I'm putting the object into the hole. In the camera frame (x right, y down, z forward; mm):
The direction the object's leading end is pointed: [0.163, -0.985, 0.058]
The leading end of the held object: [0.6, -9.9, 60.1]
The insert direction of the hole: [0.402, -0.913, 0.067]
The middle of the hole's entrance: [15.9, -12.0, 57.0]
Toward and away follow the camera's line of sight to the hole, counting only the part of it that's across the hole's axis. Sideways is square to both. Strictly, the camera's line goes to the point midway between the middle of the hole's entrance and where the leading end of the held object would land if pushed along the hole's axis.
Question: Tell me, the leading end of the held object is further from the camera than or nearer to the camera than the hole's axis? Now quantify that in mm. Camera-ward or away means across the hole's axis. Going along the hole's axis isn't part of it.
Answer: further, 3.0 mm
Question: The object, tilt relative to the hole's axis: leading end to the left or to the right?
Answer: left
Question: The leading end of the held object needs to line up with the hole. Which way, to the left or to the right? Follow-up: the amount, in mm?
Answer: right, 13.3 mm
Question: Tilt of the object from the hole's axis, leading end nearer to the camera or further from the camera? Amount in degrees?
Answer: nearer, 1°
